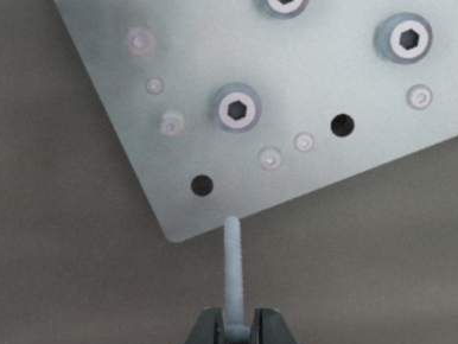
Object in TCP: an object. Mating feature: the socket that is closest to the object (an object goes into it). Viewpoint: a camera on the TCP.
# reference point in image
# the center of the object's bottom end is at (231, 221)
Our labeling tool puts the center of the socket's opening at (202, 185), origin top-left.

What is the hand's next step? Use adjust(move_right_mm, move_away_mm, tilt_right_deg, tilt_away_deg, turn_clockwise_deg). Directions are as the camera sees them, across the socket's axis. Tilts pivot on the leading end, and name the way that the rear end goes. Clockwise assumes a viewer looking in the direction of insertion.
adjust(-7.1, 0.9, 1, -13, 0)
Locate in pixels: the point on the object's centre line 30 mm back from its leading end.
(234, 321)
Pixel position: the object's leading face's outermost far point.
(231, 228)
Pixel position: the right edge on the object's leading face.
(239, 221)
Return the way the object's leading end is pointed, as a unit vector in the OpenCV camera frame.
[0.00, -0.44, 0.90]
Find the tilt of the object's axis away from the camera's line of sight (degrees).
35 degrees
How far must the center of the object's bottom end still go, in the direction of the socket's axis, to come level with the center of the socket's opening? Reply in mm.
28 mm
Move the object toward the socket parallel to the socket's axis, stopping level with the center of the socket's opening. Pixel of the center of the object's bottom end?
(228, 182)
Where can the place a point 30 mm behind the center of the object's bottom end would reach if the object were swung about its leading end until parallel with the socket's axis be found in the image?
(236, 287)
